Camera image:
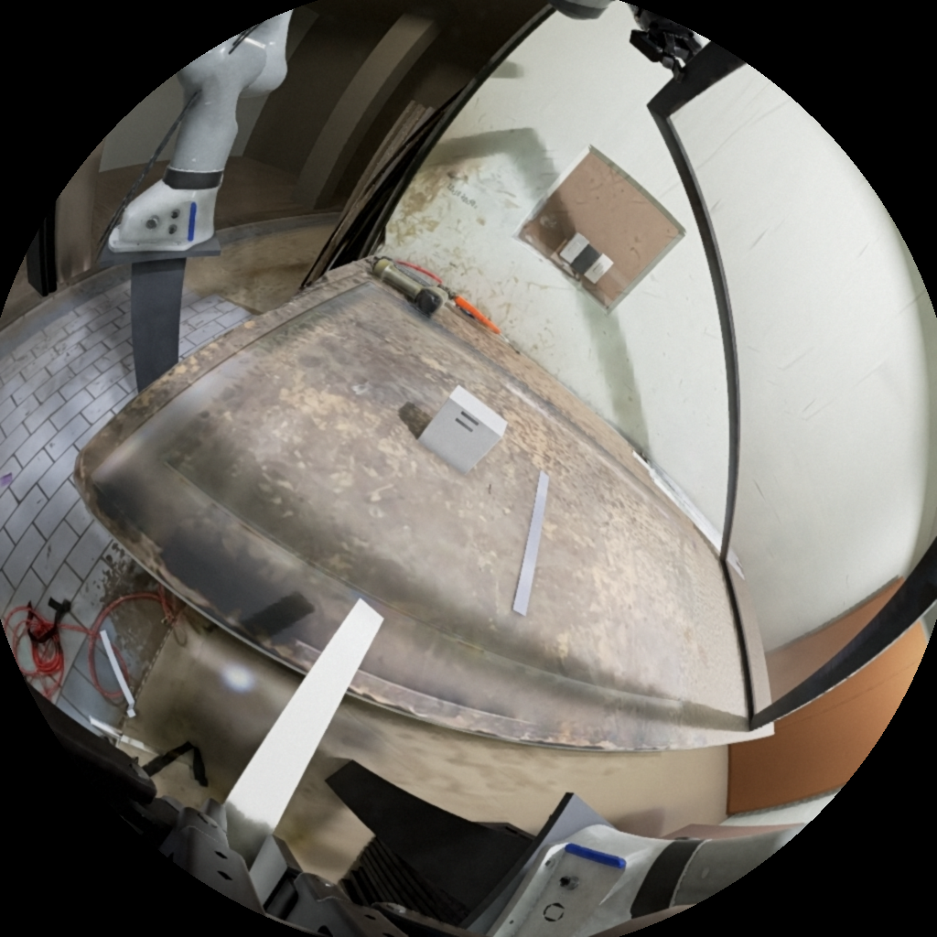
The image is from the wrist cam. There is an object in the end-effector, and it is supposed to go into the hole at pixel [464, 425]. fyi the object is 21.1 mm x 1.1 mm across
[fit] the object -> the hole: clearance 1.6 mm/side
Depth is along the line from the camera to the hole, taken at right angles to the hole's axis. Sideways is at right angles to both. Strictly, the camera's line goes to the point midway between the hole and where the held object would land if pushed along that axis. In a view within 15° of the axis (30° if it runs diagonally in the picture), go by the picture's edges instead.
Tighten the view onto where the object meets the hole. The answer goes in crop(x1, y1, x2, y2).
crop(260, 320, 630, 690)
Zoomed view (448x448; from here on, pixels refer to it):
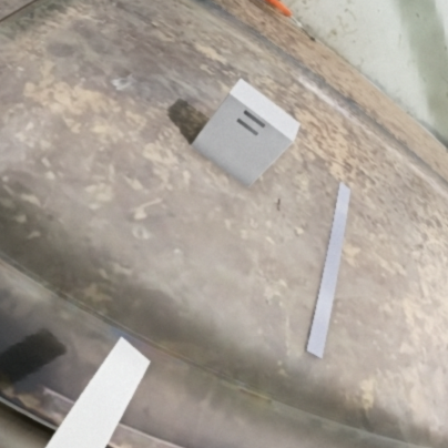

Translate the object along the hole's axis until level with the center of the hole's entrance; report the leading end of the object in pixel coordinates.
(258, 120)

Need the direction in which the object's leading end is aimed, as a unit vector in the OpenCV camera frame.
[0.07, -0.17, 0.98]

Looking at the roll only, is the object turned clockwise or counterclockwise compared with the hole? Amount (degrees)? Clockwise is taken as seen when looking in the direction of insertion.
4.6° clockwise

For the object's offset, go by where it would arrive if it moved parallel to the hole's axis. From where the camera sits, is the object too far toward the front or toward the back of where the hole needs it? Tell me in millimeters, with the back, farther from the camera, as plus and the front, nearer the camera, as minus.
-13 mm

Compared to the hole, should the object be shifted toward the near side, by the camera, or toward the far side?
Toward the far side, 13 mm.

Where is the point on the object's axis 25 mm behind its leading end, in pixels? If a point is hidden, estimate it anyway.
(119, 375)

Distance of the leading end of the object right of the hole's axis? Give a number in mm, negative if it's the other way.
6

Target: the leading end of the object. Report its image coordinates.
(135, 349)

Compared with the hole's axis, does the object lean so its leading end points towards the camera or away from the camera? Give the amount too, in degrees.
30.2° away

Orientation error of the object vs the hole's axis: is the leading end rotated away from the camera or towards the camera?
Away

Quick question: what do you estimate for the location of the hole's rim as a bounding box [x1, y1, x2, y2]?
[236, 118, 258, 135]

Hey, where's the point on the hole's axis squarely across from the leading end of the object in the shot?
(122, 351)
